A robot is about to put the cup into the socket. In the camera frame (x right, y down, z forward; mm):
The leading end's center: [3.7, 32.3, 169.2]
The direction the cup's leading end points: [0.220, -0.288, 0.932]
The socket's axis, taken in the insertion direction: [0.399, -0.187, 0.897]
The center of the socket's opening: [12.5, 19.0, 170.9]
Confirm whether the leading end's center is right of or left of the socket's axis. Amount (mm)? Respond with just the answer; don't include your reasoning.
6.4 mm left
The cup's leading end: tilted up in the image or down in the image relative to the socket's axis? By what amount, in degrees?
5° up
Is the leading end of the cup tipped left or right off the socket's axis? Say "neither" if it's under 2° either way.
Left
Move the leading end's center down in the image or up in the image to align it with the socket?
Up
